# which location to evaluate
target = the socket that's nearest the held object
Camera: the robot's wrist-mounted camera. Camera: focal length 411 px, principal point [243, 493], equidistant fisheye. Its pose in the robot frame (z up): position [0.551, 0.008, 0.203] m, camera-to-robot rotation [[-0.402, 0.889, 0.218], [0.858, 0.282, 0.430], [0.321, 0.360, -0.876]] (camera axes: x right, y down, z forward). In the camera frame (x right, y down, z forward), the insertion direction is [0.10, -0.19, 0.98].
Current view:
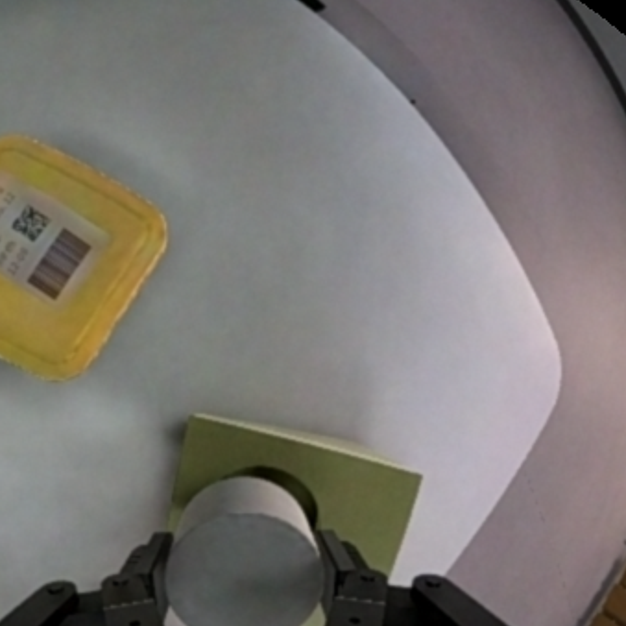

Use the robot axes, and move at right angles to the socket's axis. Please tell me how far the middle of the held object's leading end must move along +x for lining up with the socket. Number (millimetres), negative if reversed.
-3
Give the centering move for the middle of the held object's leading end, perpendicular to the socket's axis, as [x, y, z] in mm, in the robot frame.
[-3.4, 4.6, 2.3]
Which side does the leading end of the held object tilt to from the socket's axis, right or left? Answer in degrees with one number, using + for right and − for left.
-8
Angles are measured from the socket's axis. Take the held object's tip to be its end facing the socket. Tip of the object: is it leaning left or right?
Left.
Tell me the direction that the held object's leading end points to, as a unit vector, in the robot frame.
[-0.09, 0.30, -0.95]
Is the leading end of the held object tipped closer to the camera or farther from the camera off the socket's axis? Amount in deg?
6° closer
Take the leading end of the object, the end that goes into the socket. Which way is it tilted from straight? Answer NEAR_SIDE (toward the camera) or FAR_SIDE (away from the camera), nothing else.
NEAR_SIDE
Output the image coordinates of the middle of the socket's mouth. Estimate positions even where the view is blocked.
[260, 526]
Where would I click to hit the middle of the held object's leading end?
[243, 538]
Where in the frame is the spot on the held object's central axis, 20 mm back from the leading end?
[243, 562]
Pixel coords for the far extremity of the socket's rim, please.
[244, 580]
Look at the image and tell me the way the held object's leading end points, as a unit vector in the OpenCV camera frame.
[-0.02, -0.33, 0.94]
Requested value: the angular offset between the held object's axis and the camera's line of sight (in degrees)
26
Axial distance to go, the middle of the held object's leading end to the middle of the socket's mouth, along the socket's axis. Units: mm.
Unclear from this far: probably 3 to 22 mm. A closer look would settle it.
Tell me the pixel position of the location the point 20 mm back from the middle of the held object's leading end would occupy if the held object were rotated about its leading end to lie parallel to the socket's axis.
[237, 555]
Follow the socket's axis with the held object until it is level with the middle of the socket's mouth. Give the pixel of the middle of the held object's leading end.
[246, 528]
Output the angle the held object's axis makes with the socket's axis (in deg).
11
